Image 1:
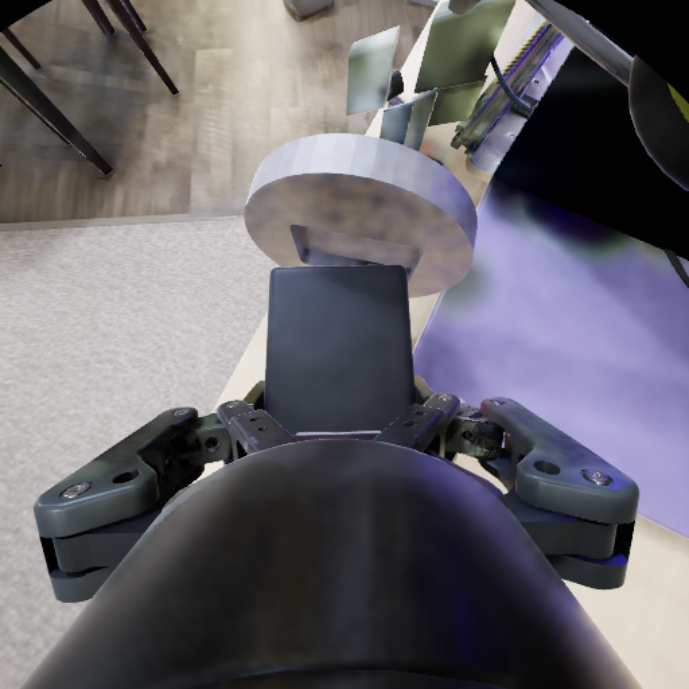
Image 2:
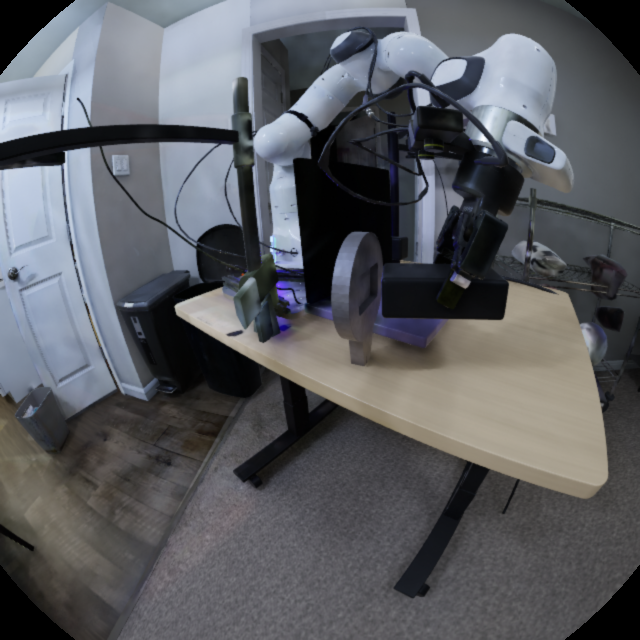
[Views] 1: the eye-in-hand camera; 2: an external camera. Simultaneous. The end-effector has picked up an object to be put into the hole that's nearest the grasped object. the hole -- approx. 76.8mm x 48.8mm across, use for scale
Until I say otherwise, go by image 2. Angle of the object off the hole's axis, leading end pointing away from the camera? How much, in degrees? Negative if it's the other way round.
-11

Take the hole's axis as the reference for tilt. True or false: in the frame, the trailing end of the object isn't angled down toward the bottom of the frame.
True

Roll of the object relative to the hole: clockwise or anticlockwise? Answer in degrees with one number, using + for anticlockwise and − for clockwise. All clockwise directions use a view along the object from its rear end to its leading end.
0

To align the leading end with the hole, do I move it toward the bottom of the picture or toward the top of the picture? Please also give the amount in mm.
down, 0.4 mm

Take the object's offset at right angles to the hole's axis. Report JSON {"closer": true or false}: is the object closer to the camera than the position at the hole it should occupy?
{"closer": true}
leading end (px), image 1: x=339, y=281
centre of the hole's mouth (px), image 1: x=354, y=257
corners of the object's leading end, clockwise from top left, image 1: x=271, y=264, x=404, y=262, x=393, y=294, x=286, y=296
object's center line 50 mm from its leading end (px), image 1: x=340, y=362
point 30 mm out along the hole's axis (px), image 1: x=345, y=301
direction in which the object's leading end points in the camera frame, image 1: [-0.02, -0.97, 0.23]
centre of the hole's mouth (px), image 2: x=369, y=287
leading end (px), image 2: x=382, y=288
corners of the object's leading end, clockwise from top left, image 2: x=383, y=263, x=383, y=295, x=381, y=317, x=381, y=279
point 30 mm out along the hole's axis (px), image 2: x=392, y=290
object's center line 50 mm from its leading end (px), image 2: x=423, y=289
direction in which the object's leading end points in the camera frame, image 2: [-0.96, -0.02, 0.26]
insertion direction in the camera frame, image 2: [-0.89, -0.15, 0.44]
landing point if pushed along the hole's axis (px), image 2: x=367, y=286
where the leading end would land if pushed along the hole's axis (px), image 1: x=345, y=253

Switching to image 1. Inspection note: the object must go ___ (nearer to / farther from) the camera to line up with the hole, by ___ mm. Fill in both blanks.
Farther from, 2.0 mm

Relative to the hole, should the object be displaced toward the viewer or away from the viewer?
Away from the viewer
